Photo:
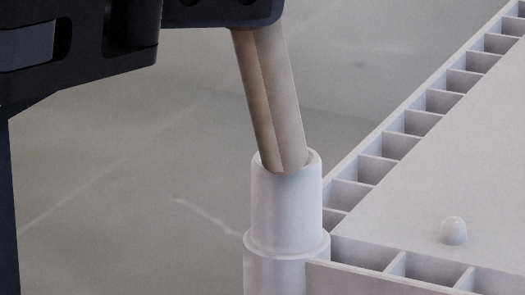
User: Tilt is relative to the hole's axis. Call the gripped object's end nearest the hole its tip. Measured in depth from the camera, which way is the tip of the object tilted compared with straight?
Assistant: Away from the camera

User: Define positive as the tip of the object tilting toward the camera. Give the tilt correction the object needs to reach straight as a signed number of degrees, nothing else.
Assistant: 7

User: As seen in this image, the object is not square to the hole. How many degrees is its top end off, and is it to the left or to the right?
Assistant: 11 degrees, to the left

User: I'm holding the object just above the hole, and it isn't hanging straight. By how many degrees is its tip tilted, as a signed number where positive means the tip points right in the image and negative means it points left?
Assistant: 11°

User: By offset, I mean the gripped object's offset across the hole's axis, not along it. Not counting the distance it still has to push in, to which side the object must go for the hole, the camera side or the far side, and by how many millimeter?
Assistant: To the far side, 10 mm.

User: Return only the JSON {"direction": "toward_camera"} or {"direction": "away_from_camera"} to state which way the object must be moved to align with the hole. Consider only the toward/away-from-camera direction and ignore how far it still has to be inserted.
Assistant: {"direction": "away_from_camera"}
